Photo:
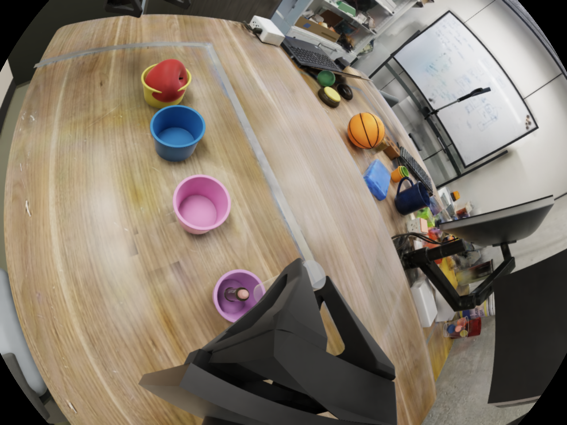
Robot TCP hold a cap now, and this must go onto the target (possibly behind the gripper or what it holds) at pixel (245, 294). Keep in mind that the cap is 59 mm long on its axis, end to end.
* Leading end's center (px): (264, 295)
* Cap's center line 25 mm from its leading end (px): (282, 288)
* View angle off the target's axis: 20 deg
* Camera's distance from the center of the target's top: 22.8 cm
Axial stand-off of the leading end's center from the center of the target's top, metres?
Unclear at this size: roughly 0.040 to 0.064 m. A closer look would settle it.
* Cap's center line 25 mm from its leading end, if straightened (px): (279, 294)
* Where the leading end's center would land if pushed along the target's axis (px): (242, 295)
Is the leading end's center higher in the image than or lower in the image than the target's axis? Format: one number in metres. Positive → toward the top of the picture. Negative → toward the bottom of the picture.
-0.001
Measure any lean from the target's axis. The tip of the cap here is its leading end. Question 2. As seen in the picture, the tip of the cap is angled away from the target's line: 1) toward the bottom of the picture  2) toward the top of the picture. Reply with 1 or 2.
1
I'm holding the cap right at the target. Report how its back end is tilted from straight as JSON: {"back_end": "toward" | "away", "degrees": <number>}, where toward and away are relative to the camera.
{"back_end": "away", "degrees": 7}
